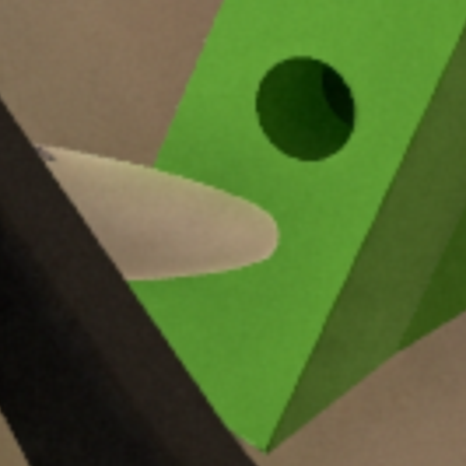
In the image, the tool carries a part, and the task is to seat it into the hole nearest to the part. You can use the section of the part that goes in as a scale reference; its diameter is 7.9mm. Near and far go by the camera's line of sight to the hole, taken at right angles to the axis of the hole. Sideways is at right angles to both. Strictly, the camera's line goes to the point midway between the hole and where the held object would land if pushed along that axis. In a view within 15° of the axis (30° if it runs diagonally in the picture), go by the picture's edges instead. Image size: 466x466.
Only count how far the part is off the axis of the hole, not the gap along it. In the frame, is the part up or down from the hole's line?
It's down from the line in the frame.
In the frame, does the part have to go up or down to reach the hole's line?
It has to go up in the frame.
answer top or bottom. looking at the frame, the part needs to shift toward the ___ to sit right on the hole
top
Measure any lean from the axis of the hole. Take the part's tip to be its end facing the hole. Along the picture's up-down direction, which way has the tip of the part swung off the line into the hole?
Downward
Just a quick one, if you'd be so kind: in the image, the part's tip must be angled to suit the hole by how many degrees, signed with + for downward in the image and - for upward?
-14°
